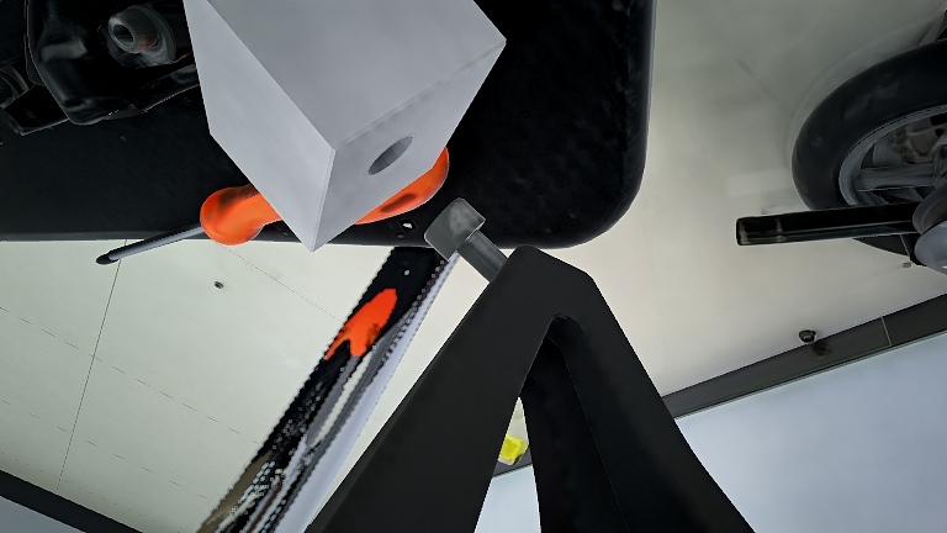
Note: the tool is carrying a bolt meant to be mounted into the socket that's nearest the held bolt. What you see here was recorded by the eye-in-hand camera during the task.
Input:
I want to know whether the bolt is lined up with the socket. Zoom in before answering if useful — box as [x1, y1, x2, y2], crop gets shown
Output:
[290, 80, 520, 310]
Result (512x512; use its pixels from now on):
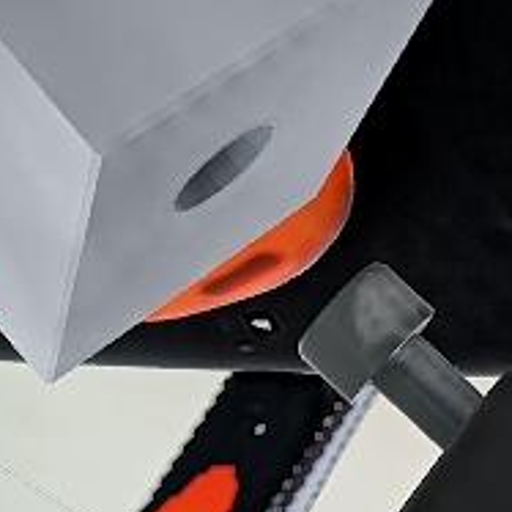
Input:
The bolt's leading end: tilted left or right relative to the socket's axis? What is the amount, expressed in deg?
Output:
7° left
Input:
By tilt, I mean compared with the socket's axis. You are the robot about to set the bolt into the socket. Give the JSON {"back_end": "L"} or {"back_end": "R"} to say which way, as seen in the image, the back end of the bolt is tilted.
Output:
{"back_end": "R"}
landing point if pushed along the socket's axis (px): x=217, y=162
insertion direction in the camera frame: [-0.65, -0.76, 0.00]
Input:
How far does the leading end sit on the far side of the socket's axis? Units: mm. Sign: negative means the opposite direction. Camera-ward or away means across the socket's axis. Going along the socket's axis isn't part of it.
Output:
-2.8
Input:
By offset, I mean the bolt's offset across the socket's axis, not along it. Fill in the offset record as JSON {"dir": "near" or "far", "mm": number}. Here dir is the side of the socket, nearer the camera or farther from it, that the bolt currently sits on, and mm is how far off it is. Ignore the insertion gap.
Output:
{"dir": "near", "mm": 2.8}
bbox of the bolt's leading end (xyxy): [294, 259, 378, 350]
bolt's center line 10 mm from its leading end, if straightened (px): x=419, y=403
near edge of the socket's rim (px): x=212, y=156
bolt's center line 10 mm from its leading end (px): x=430, y=392
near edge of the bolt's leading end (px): x=331, y=299
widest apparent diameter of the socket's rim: 128 px
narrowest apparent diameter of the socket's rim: 31 px
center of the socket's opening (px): x=223, y=168
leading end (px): x=336, y=304
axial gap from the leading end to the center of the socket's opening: 14.4 mm
